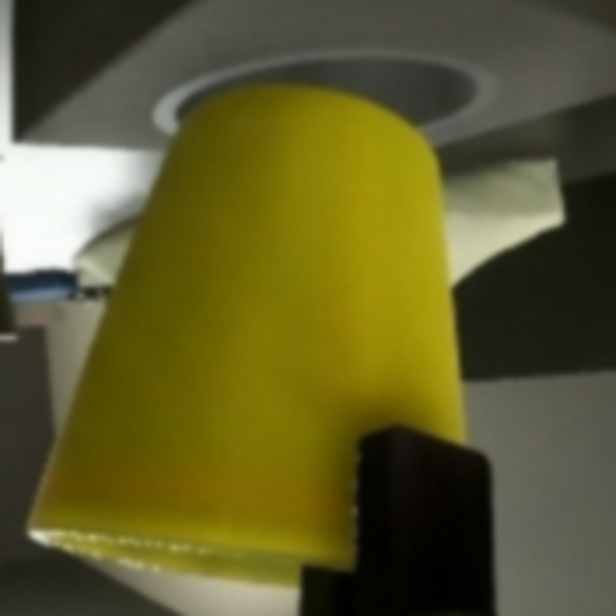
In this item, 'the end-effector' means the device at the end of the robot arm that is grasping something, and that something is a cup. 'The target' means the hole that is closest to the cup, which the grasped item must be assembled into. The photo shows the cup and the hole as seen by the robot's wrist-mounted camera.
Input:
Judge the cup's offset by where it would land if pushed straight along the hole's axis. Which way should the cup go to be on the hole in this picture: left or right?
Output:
right

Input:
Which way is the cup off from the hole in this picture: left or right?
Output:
left

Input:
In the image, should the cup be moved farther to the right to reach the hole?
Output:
Yes

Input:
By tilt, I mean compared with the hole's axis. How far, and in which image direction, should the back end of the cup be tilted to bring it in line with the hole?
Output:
11° to the right

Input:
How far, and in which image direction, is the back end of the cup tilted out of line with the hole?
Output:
11° to the left

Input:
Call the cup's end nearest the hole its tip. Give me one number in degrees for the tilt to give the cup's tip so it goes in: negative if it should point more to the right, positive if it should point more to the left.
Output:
+11°

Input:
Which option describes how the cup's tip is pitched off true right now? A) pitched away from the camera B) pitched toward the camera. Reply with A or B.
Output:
A

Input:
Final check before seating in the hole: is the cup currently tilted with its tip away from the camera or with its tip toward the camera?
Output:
It is tilted with its tip 20° away from the camera.
